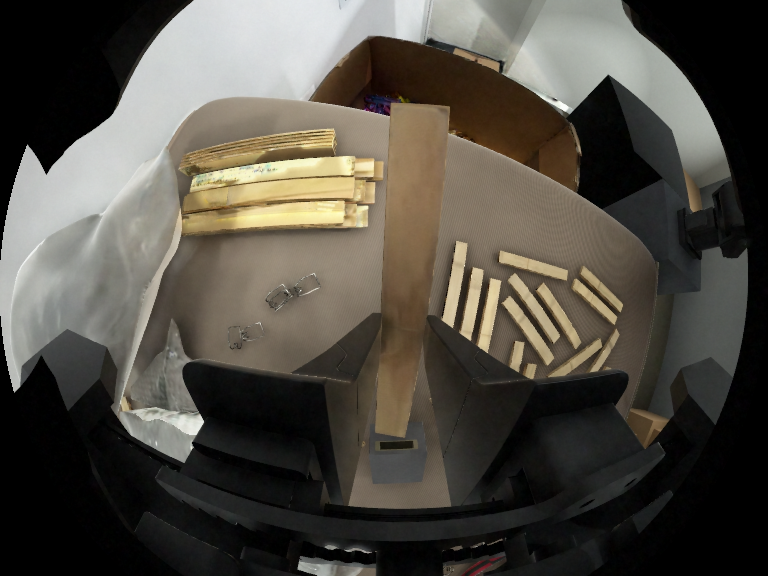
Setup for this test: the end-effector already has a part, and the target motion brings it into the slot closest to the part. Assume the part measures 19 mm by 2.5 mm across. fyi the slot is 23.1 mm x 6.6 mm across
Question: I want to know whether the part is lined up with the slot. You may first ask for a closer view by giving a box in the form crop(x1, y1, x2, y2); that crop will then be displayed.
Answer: crop(320, 330, 470, 480)
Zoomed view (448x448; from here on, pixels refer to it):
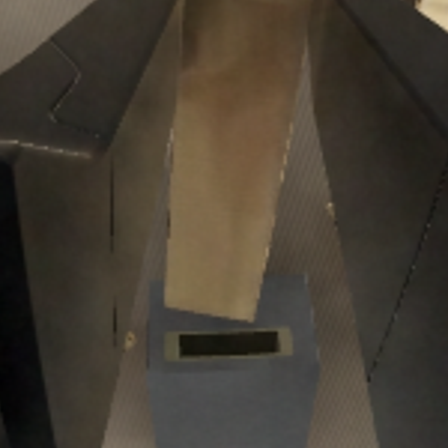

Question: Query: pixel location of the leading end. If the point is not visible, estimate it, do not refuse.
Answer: [209, 309]

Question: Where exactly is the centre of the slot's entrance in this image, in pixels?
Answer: [228, 344]

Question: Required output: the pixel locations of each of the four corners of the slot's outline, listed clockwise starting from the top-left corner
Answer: [177, 334], [278, 330], [280, 353], [177, 357]

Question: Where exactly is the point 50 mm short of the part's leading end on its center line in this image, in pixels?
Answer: [228, 158]

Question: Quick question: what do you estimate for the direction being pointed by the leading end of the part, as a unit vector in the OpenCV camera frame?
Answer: [-0.05, 0.88, 0.46]

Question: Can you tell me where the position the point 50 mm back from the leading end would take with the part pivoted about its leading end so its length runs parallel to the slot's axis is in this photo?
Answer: [206, 138]

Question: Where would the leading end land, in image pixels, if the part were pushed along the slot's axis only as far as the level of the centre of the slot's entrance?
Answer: [210, 351]

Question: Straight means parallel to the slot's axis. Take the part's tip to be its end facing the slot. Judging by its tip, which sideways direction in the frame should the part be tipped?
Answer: Right

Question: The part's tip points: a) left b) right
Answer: a

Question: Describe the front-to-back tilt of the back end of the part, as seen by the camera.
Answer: Leaning toward the camera

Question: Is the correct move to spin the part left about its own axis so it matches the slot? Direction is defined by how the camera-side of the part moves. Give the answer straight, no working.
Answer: no

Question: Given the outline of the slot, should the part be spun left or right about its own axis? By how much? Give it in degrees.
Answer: right, 12 degrees

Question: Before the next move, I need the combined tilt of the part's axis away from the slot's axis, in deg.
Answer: 7 degrees
